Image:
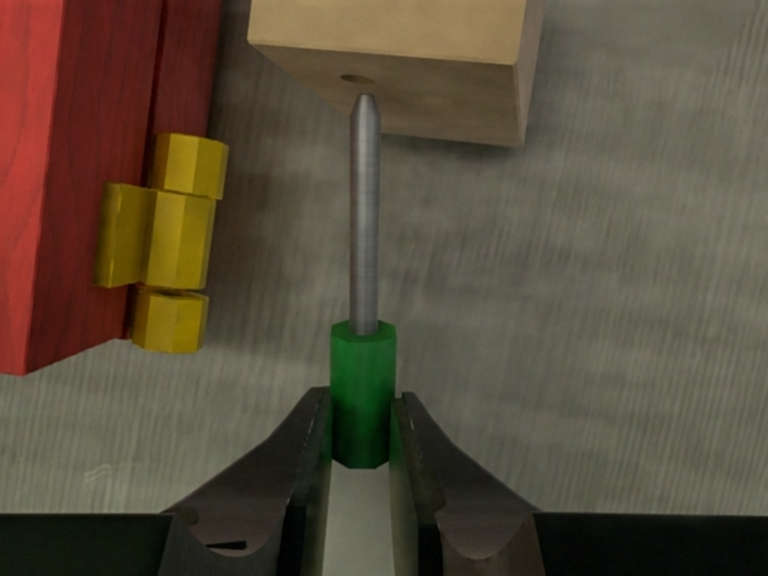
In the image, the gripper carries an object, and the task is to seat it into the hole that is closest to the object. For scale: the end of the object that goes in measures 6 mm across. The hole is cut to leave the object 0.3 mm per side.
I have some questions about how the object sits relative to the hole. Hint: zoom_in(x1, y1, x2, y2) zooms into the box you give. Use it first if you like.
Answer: zoom_in(230, 60, 440, 270)
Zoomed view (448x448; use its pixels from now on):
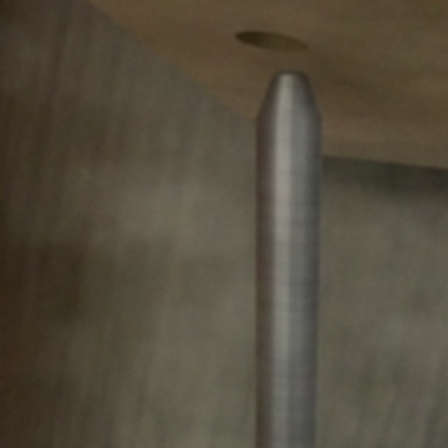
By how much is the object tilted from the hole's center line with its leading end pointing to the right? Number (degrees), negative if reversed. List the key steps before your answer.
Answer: Leading end at (289, 71)
30 mm back along its center line: (286, 398)
If it were straight, that would be at (244, 406)
The difference has a component of 42.2 px to the right
At about 10.77 px/mm, that's 42.2 / 10.77 = 3.9 mm
Its back end leans asin(3.9 / 30) = 7° that way, so its leading end points to the left
Final answer: -7
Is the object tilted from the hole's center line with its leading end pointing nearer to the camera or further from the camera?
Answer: nearer
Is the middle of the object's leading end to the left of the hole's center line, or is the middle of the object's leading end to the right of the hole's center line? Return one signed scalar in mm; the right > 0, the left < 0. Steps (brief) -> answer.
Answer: Leading end at (289, 71), hole at (272, 41)
Gap along the axis ≈ 2.4 mm
Pushed straight in, it lands at (293, 43)
Its miss has a component of 21.7 px to the right
Scale that way ≈ 11.29 px/mm
Offset = 21.7 / 11.29 = 1.9 mm
Final answer: 1.9
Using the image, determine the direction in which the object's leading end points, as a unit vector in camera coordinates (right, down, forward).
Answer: [0.02, -0.95, -0.31]
